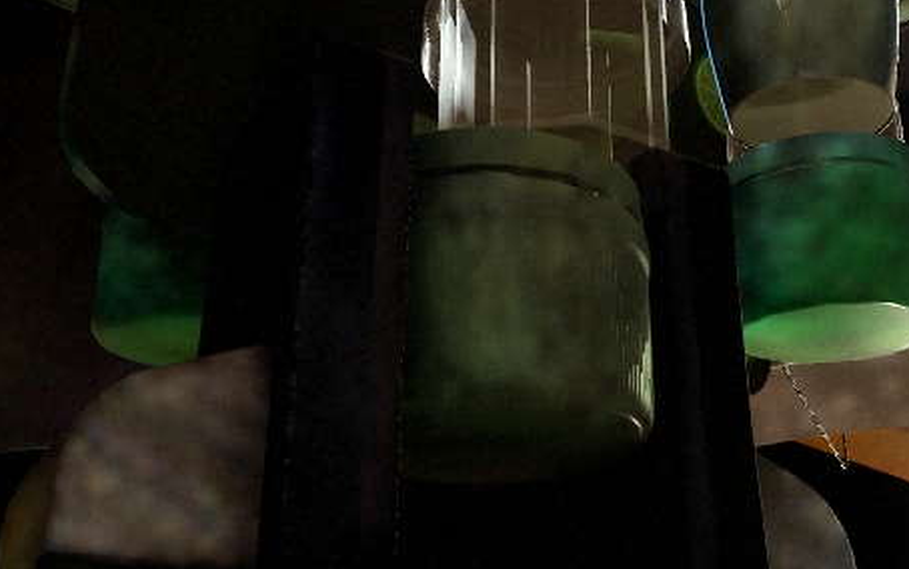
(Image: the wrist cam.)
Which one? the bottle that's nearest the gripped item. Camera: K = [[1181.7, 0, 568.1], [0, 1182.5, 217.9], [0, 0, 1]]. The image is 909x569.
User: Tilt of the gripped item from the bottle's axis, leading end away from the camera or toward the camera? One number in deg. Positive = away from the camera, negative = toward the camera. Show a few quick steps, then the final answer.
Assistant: If it were straight, the gripped item would be seen about 66° from end-on
It's seen about 62° from end-on
Its rear end leans 66 - 62 = 4° toward the camera, so its leading end points away from the camera
So: 4
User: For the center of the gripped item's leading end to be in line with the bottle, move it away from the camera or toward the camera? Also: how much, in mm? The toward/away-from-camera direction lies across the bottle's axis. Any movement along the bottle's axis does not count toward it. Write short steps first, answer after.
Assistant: Leading end at [487, 205], bottle at [557, 170]
Gap along the axis ≈ 4.9 mm
Pushed straight on, it lands at [487, 152]
Its miss has a component of 18.3 px toward the camera
Scale that way ≈ 5.2 px/mm
Offset = 18.3 / 5.2 = 3.5 mm
So: Away, 3.5 mm
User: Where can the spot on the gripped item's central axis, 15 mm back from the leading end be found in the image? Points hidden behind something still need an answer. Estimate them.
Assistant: [486, 379]
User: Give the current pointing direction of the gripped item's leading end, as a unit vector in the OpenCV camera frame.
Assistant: [-0.03, -0.89, 0.46]
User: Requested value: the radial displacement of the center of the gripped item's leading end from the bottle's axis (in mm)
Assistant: 6.9 mm
